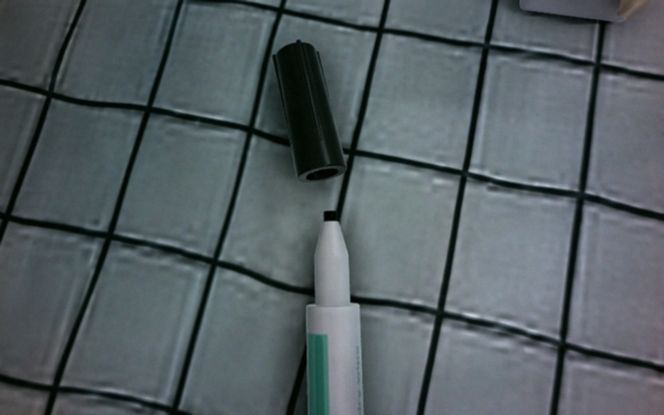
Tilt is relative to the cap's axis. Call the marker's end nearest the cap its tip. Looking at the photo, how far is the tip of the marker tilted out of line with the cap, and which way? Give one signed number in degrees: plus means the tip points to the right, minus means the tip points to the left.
10.7°
